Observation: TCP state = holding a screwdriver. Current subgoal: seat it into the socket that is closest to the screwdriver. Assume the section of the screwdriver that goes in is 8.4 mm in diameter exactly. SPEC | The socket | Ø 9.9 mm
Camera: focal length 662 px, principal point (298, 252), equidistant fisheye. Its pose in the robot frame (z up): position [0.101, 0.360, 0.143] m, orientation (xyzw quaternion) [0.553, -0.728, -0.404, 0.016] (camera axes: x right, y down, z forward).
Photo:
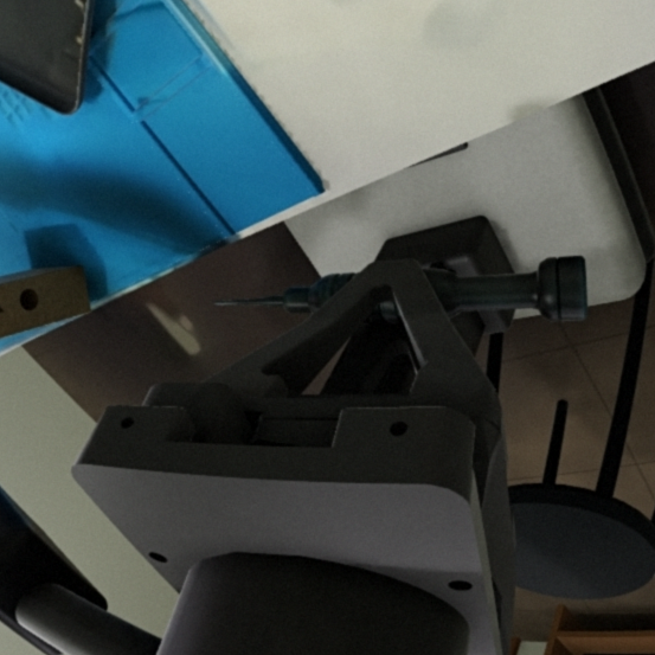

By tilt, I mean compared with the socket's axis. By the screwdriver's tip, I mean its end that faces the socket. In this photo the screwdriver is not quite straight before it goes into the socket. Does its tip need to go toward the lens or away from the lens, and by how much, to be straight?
Away from the lens, 11°
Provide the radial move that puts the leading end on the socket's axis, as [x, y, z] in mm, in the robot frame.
[1.6, 0.0, -1.7]
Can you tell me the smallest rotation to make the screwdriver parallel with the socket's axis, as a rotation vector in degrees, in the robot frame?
[-9, 0, 7]
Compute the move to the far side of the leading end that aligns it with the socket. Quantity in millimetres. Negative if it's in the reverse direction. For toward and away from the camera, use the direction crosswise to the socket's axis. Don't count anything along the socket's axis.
0.3
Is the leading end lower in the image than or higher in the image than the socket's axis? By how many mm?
Lower, 2.3 mm
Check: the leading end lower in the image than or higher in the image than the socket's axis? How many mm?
Lower, 2.3 mm
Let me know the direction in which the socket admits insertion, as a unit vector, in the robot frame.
[0.00, 1.00, 0.00]
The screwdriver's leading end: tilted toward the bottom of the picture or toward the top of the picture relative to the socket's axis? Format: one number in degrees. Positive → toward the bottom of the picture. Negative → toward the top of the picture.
0
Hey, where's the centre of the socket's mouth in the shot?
(29, 299)
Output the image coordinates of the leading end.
(212, 303)
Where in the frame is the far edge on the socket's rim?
(38, 299)
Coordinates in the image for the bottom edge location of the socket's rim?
(29, 310)
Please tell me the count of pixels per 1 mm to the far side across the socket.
1.8
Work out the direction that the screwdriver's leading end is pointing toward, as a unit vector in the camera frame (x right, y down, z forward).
[-0.91, 0.06, 0.41]
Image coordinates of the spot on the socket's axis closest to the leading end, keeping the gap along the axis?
(212, 296)
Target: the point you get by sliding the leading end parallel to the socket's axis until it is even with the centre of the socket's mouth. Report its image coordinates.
(28, 304)
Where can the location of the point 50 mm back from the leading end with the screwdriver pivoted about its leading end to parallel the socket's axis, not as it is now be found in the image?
(343, 300)
